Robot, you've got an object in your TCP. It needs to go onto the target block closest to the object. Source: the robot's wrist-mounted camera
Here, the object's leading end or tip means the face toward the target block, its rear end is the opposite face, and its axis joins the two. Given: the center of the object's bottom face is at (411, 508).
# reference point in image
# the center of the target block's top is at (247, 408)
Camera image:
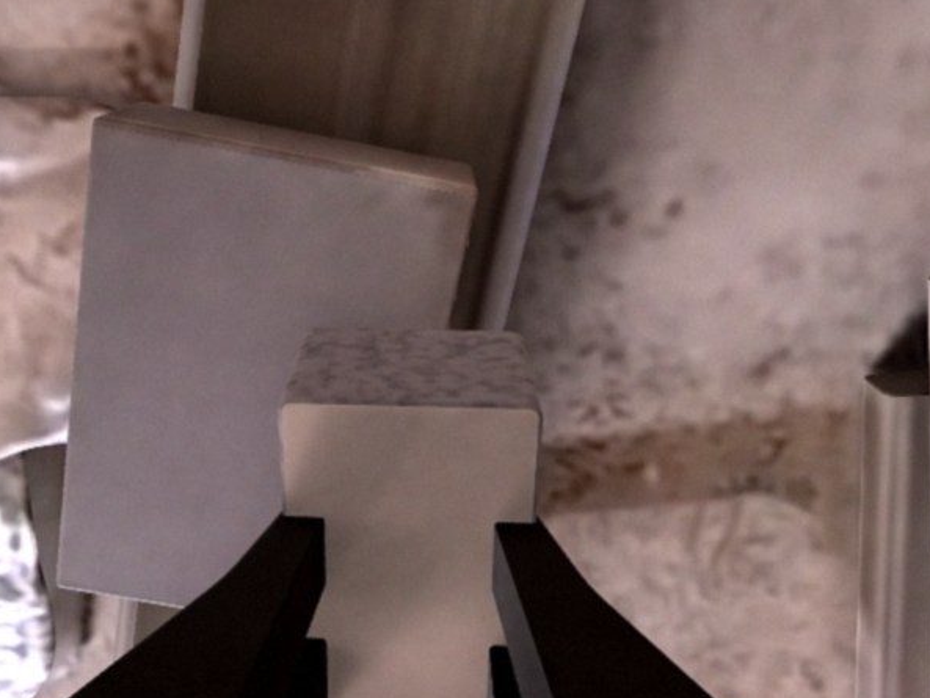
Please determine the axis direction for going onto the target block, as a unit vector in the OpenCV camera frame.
[0.04, -0.29, 0.96]
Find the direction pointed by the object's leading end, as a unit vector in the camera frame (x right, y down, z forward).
[0.04, -0.30, 0.95]
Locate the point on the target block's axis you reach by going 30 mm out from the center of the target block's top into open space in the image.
(204, 504)
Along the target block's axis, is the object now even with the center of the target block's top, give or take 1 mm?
No
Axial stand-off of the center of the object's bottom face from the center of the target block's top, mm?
33.4 mm
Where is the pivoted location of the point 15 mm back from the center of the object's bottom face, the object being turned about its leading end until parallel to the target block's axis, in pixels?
(408, 580)
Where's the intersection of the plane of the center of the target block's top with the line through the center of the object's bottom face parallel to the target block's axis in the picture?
(414, 399)
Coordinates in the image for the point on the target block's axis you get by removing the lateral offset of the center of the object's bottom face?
(198, 518)
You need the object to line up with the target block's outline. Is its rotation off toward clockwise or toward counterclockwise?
It's off toward counterclockwise.
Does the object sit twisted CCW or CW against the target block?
It sits twisted 10.6° CCW.
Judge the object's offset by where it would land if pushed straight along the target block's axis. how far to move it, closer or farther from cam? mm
farther, 10.0 mm
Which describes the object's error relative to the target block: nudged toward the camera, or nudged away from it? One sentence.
It's nudged toward the camera.
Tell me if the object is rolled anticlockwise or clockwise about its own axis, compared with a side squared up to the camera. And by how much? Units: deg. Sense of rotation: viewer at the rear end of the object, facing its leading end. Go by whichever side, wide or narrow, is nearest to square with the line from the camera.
Anticlockwise, 1.2°
